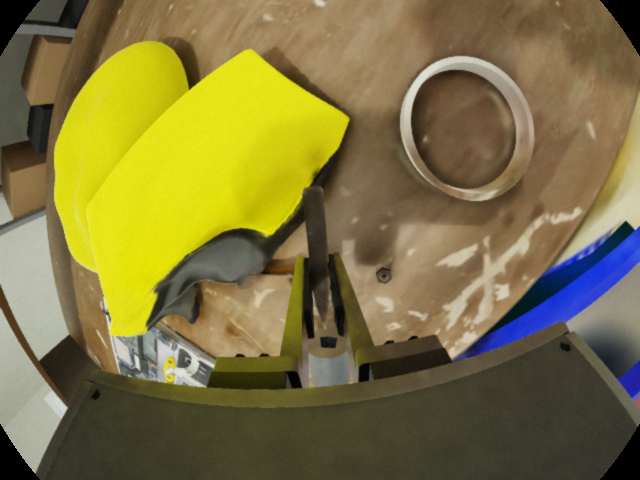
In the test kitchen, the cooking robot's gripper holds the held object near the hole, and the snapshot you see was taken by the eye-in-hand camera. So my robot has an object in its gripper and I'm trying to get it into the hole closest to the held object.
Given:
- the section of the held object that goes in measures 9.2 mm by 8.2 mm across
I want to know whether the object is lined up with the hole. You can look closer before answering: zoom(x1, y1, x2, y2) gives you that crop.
zoom(280, 250, 380, 350)
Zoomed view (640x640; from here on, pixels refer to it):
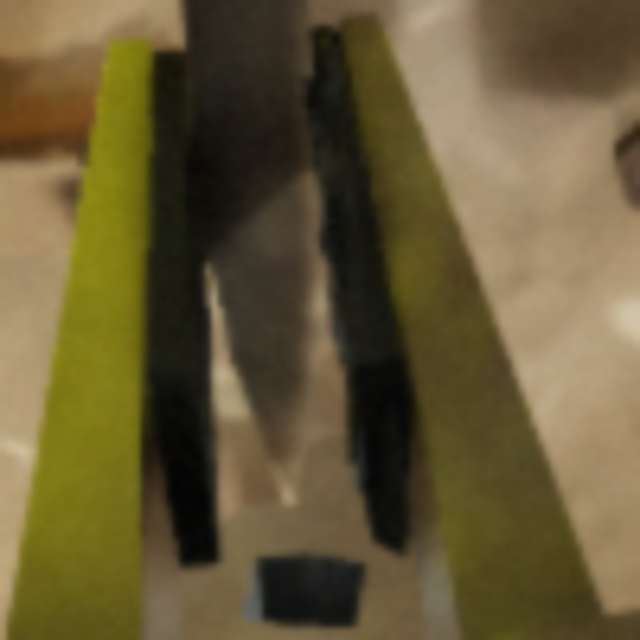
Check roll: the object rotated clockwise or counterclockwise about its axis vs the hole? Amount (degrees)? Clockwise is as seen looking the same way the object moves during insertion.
Hard to tell from this view: somewhere between 6 degrees counterclockwise and 36 degrees counterclockwise. A closer look or another angle would help.
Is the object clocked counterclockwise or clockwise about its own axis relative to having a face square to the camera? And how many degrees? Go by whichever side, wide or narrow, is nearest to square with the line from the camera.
Hard to tell from this view: somewhere between 14 degrees clockwise and 16 degrees counterclockwise. I'd look again from closer, or from another side.
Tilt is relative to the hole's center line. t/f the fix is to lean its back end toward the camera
false
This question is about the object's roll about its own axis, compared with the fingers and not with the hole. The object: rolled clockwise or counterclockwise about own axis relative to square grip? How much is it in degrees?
Hard to tell from this view: probably between 26 degrees clockwise and 4 degrees counterclockwise. I'd look again from closer, or from another side.
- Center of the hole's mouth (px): [304, 589]
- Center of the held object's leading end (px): [287, 474]
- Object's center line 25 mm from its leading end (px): [274, 338]
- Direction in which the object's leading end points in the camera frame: [0.07, 0.80, 0.60]
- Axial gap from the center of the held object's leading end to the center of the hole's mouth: 20 mm
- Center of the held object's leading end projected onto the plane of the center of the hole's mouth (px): [300, 599]
